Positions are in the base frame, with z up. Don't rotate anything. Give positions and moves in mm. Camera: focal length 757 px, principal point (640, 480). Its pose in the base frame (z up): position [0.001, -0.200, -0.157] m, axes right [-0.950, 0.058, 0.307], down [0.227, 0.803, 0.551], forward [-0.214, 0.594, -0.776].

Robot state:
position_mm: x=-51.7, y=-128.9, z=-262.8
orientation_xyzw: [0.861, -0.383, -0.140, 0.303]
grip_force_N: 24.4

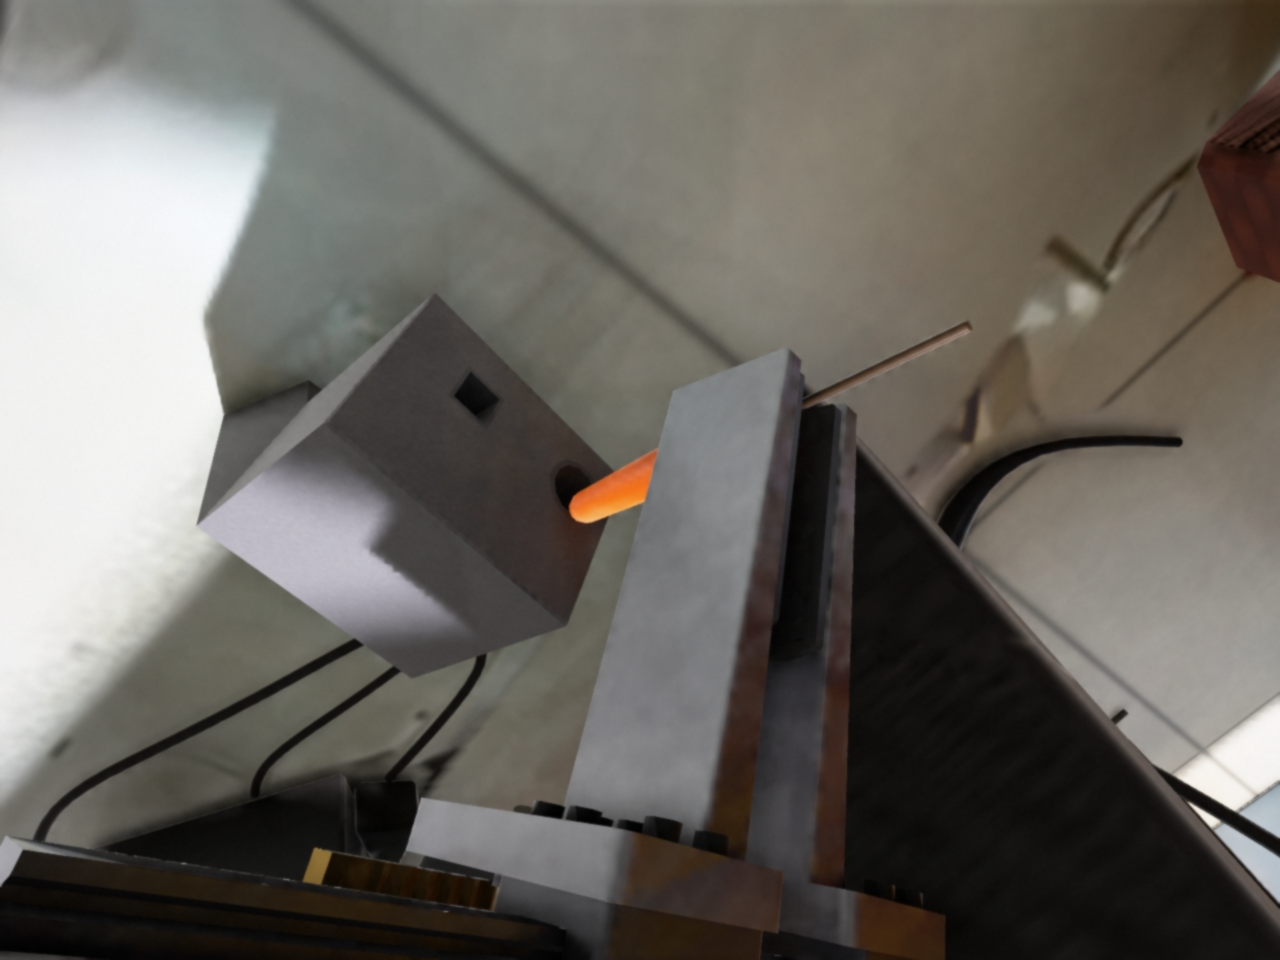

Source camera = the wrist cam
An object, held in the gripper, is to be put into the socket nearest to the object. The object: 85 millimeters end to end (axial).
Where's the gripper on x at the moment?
-51.7
